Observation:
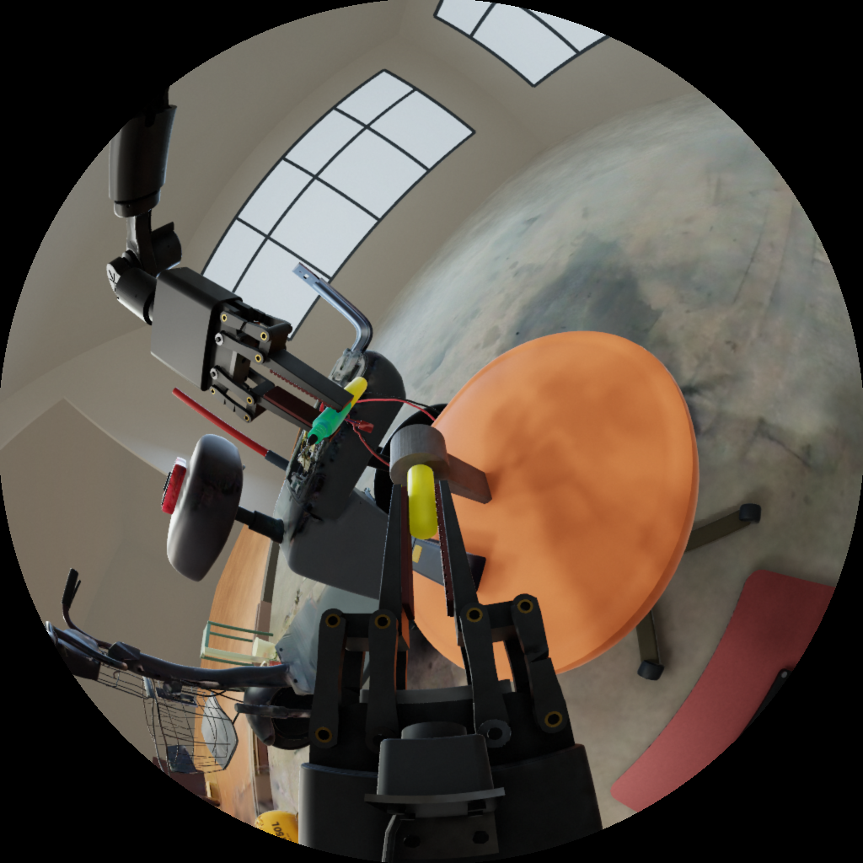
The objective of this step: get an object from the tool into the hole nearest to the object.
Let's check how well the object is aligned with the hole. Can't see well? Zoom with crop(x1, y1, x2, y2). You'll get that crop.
crop(340, 420, 490, 570)
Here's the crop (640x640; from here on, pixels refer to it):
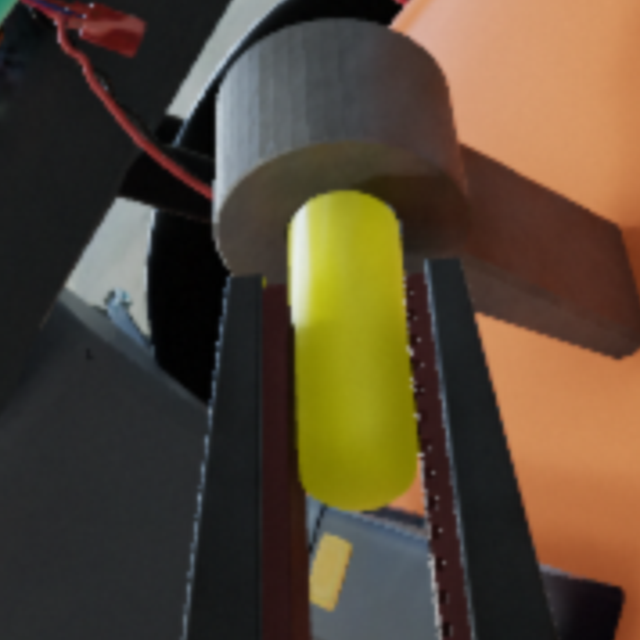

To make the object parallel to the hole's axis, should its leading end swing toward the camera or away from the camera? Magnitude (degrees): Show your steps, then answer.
If it were straight, the object would be seen about 47° from end-on
It's seen about 41° from end-on
Its back end leans 47 - 41 = 6° toward the camera, so its leading end points away from the camera
=> Toward, 6 degrees

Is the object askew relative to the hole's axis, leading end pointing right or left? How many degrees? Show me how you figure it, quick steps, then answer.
Leading end at (344, 231)
30 mm back along its center line: (352, 376)
If it were straight, that would be at (357, 391)
The difference has a component of 3.3 px left
At about 7.44 px/mm, that's 3.3 / 7.44 = 0.4 mm
Its back end leans asin(0.4 / 30) = 1° that way, so its leading end points right
=> Right, 1 degree

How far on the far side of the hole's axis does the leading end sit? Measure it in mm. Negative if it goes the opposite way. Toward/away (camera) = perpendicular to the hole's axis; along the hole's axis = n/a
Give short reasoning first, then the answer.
Leading end at (344, 231), hole at (343, 233)
Gap along the axis ≈ 4.0 mm
Pushed straight in, it lands at (342, 212)
Its miss has a component of 21.6 px toward the camera
Scale that way ≈ 4.4 px/mm
Offset = 21.6 / 4.4 = 4.9 mm
=> -4.9
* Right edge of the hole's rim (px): (402, 229)
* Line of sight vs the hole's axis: 47 degrees
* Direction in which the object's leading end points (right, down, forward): [-0.07, -0.54, 0.84]
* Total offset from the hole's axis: 4.9 mm
